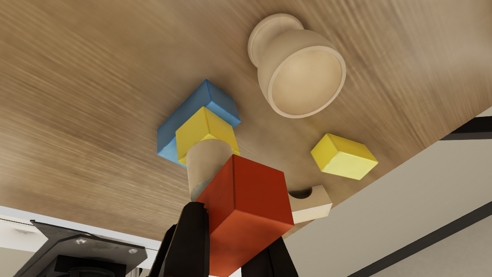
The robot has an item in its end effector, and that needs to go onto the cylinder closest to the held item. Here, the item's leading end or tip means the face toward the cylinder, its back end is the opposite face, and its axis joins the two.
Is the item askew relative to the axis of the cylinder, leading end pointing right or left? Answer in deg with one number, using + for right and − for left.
10
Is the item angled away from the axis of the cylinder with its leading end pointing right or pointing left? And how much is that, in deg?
10° right
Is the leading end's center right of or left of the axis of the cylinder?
Right
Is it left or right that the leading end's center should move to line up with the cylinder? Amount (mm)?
6 mm left
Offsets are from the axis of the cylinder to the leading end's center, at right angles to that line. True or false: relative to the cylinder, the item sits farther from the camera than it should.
False
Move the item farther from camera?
Yes
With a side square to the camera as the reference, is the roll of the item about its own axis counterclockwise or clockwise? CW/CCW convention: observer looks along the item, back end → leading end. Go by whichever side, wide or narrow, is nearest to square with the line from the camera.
Clockwise
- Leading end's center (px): [228, 196]
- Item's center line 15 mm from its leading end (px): [229, 222]
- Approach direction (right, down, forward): [-0.23, -0.66, 0.71]
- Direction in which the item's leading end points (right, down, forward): [-0.07, -0.68, 0.73]
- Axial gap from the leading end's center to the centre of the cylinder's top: 6 mm
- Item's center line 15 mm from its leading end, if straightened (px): [234, 221]
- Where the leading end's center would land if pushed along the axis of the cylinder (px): [226, 187]
